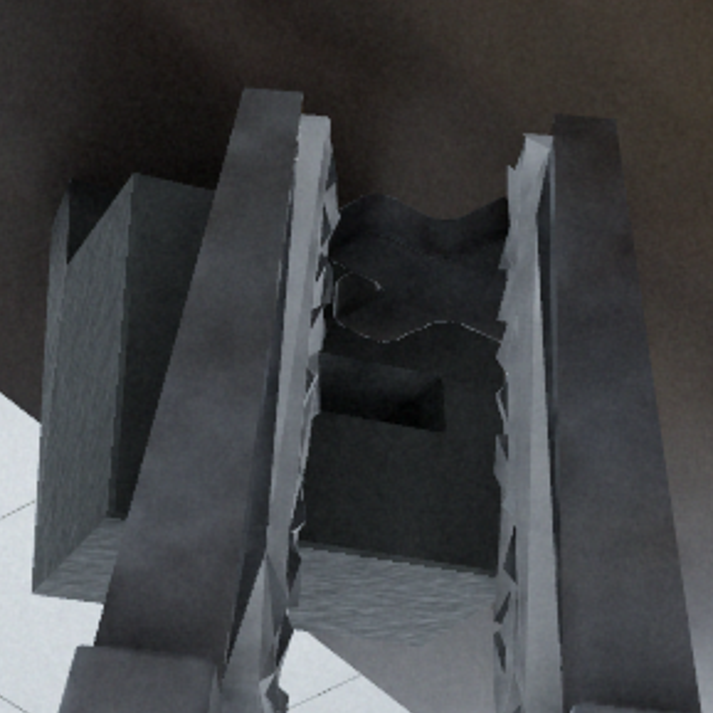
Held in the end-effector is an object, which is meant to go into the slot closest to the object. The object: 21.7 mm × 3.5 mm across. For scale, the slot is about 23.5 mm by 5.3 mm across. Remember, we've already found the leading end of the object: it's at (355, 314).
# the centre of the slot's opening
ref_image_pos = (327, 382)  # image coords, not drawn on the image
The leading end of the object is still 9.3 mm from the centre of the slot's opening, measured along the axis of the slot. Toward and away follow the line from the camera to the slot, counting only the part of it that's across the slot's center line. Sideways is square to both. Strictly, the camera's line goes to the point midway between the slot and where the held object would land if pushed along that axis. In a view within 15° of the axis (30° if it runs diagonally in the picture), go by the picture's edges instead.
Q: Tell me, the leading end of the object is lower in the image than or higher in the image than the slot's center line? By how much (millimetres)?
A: Higher, 2.5 mm
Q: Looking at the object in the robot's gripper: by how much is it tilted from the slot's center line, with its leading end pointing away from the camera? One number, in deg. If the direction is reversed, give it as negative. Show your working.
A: Leading end at (355, 314)
10 mm back along its center line: (438, 274)
If it were straight, that would be at (410, 260)
The difference has a component of 15.0 px further from the camera
At about 9.52 px/mm, that's 15.0 / 9.52 = 1.6 mm
Its rear end leans asin(1.6 / 10) = 9° that way, so its leading end points nearer to the camera
Answer: -9
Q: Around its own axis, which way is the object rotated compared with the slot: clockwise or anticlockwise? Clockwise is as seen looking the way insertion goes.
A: Clockwise
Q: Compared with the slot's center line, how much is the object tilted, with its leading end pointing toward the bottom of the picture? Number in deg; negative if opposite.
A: -13
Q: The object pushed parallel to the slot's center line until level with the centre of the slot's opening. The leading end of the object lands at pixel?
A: (309, 359)
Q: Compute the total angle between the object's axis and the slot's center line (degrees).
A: 16°
